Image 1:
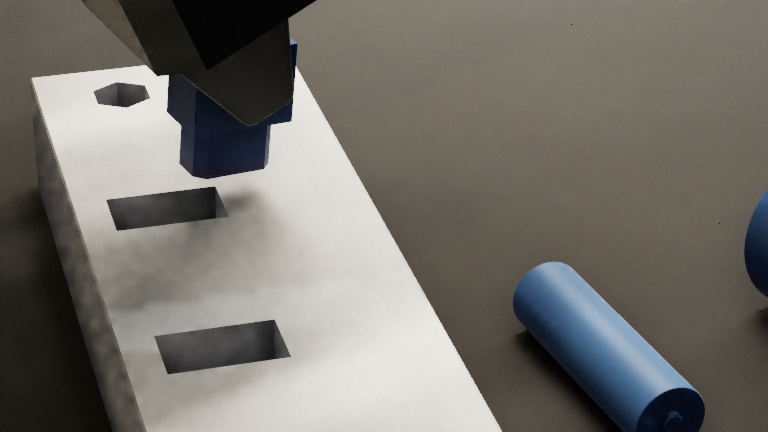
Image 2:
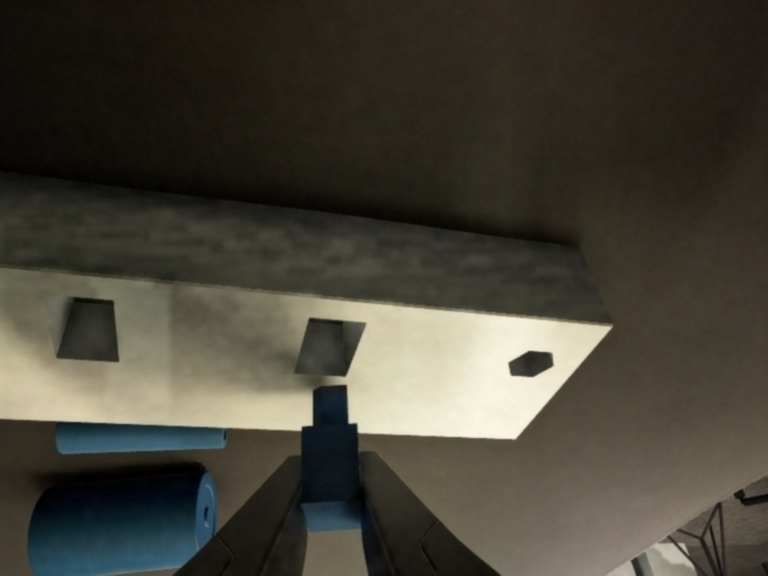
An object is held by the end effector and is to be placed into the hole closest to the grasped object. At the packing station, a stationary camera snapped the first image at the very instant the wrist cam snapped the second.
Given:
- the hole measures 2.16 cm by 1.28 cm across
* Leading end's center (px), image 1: (226, 165)
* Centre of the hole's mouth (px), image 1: (166, 208)
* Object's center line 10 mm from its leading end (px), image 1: (229, 118)
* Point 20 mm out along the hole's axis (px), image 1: (162, 115)
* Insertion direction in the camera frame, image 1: [0.00, 0.88, 0.48]
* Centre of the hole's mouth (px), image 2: (328, 349)
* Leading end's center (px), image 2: (331, 401)
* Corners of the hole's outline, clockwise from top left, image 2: (309, 317), (366, 322), (345, 376), (293, 373)
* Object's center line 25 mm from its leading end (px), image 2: (333, 508)
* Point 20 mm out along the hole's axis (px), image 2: (332, 427)
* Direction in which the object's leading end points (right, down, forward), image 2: [-0.07, -0.80, 0.59]
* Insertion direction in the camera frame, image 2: [-0.10, -0.75, 0.66]
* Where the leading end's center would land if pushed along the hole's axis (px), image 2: (330, 379)
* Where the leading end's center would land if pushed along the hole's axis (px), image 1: (227, 193)
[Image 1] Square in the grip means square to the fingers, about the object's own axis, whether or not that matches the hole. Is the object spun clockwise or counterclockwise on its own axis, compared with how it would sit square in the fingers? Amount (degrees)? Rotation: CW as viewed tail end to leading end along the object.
Counterclockwise, 0.9°
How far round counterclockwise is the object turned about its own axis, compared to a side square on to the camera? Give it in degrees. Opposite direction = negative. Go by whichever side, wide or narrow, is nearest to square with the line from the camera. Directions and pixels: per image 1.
+28.4
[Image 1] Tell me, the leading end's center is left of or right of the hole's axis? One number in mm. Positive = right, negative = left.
+11.7
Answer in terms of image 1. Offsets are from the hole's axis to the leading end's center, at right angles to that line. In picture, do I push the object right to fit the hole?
No
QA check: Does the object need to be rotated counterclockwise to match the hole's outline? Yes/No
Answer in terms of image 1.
No
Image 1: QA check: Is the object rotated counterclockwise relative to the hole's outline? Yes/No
Yes
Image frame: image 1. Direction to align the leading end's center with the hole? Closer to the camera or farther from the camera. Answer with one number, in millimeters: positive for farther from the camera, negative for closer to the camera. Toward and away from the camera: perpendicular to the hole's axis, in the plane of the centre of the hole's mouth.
-5.0
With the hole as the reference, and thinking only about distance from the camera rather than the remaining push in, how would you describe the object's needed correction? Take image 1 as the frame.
Closer to the camera
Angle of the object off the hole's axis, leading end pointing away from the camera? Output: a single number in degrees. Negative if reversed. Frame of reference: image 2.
-4.7
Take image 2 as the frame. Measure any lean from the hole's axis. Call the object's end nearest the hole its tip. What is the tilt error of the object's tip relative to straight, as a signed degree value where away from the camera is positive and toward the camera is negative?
-4.7°
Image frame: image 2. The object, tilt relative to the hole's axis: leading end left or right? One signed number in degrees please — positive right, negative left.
+1.4
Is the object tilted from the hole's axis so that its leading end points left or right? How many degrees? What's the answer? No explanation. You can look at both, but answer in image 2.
Right, 1.4°
